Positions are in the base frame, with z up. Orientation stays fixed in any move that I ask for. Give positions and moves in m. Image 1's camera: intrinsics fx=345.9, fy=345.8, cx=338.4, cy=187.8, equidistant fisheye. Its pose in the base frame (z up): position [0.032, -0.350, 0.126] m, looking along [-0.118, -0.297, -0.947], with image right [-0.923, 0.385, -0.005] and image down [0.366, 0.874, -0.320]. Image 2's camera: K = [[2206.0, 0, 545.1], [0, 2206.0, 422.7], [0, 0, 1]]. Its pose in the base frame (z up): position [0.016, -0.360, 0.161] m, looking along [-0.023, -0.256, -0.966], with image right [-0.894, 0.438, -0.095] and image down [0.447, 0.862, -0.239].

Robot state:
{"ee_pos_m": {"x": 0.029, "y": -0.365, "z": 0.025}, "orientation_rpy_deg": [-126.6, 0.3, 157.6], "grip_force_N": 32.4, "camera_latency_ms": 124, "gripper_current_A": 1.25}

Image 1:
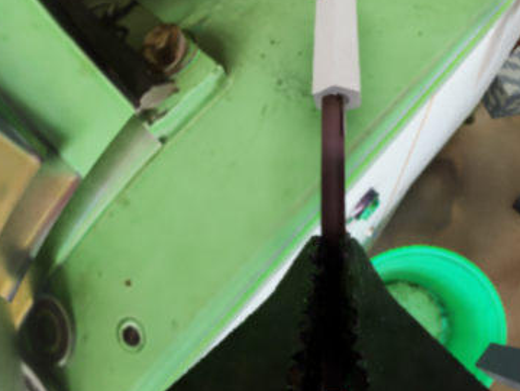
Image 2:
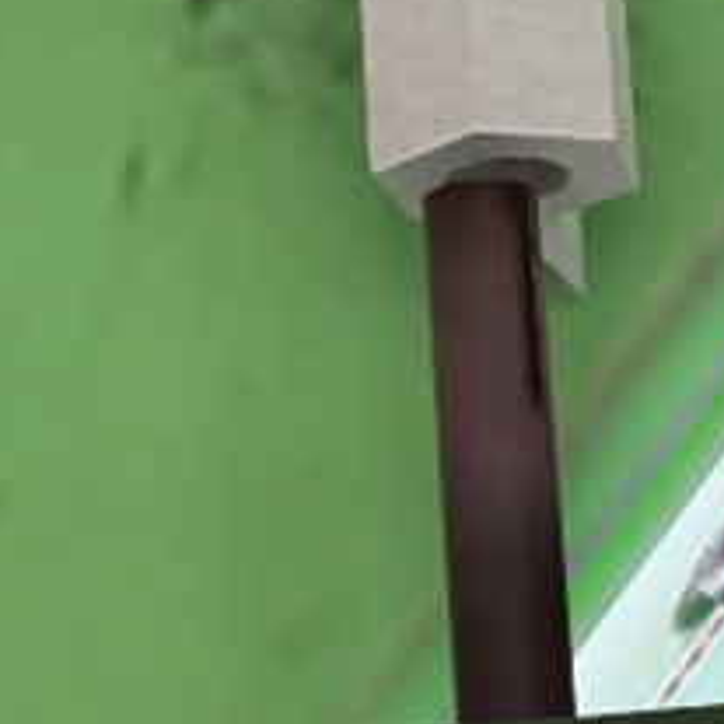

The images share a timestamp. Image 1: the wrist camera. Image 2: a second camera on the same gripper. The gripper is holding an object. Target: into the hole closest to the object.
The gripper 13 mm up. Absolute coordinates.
{"x": 0.029, "y": -0.365, "z": 0.038}
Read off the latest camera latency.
124 ms
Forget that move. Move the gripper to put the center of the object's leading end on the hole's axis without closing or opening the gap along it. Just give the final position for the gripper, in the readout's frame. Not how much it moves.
{"x": 0.028, "y": -0.364, "z": 0.021}
